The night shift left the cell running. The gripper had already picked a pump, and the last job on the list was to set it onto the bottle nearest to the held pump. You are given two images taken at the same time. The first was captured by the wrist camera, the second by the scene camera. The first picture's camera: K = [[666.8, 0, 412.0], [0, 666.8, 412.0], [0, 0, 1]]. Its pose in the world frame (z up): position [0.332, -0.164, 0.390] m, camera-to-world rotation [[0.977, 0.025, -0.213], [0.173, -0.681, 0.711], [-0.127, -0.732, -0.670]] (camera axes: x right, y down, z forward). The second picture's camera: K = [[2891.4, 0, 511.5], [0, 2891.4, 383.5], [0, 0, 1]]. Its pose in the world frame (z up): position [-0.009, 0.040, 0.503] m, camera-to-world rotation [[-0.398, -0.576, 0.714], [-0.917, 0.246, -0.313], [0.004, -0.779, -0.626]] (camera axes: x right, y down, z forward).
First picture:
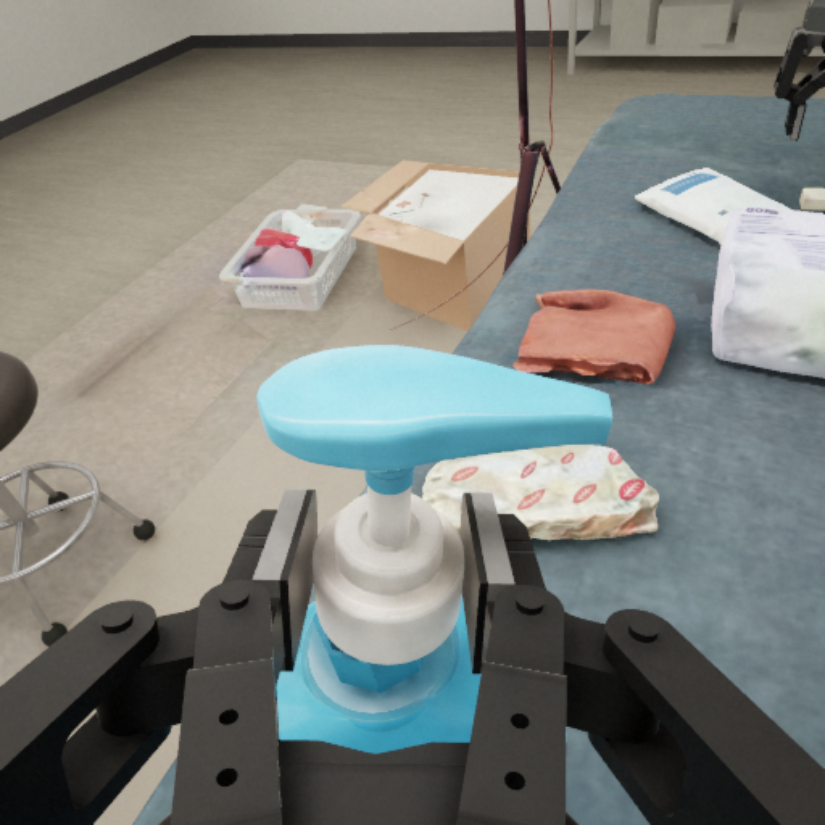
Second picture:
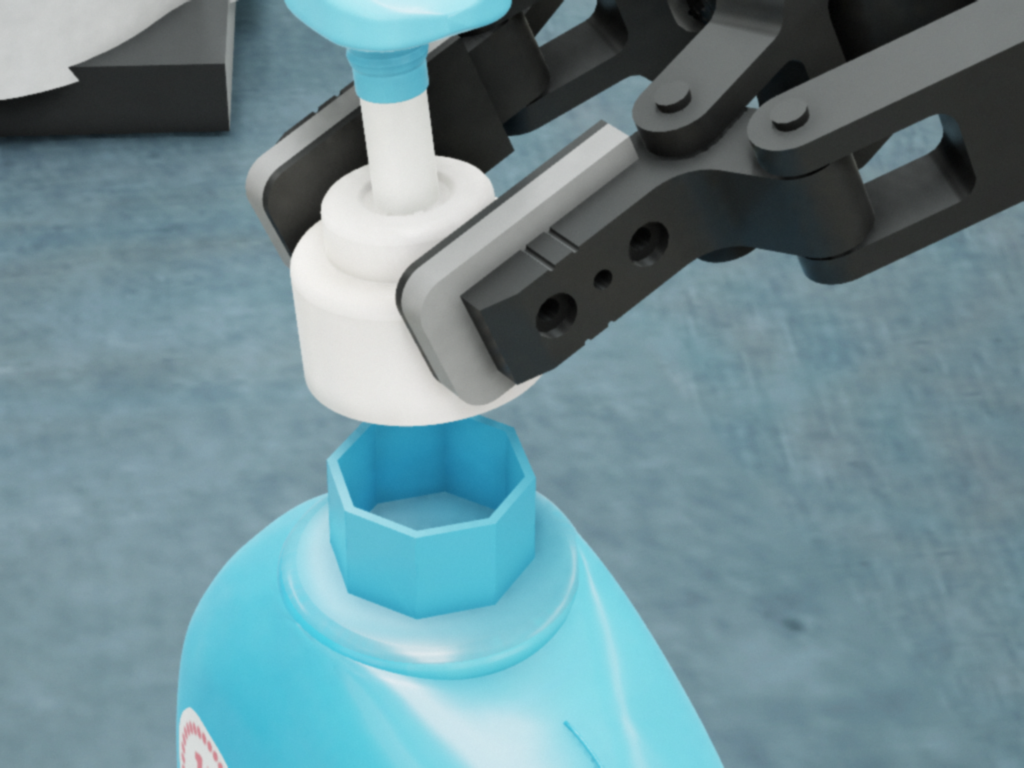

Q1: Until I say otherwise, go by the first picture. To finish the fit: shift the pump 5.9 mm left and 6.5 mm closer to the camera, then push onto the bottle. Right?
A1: No. That move goes the wrong way. Swing the pump's top 9 degrees left, pivoting on its bottom. Shift the pump 5.9 mm left and 6.5 mm farther from the camera. Then slide it straight on.
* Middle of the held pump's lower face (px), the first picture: [388, 596]
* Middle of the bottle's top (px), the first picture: [368, 610]
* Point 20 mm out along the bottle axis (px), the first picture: [354, 567]
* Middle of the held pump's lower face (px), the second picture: [428, 358]
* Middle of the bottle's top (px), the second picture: [431, 468]
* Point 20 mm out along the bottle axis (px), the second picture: [429, 358]
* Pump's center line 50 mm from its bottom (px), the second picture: [386, 40]
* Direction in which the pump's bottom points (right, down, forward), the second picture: [0.10, 0.84, 0.53]
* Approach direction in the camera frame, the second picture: [0.00, 0.78, 0.63]
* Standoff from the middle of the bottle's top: 13.1 mm
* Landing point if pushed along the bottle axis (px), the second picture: [429, 429]
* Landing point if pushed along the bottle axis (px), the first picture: [396, 624]
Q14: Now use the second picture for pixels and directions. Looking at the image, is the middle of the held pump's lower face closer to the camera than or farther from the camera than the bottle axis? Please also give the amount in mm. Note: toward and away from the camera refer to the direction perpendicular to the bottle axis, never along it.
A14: Farther, 8.8 mm
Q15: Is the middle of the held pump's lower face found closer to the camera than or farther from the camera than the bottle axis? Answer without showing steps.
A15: Farther
